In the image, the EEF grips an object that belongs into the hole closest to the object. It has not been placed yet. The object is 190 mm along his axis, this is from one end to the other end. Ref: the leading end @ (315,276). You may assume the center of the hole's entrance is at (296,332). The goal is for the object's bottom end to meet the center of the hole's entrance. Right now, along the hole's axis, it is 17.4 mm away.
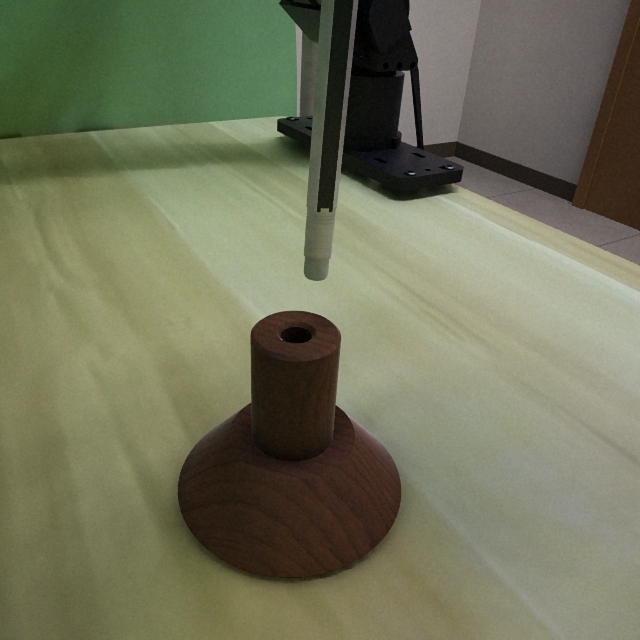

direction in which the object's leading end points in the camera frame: [-0.08, 0.85, 0.53]
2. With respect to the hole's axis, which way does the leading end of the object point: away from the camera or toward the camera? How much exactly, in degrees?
0 degrees
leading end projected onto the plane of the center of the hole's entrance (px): (312,330)
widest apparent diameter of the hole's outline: 36 px
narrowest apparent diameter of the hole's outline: 19 px
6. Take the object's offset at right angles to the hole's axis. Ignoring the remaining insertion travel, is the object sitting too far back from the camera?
Yes.
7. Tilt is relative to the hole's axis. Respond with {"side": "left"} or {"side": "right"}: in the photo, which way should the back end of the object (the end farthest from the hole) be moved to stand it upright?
{"side": "left"}
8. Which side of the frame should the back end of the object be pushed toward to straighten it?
Left
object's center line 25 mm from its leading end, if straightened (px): (320,187)
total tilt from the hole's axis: 2 degrees
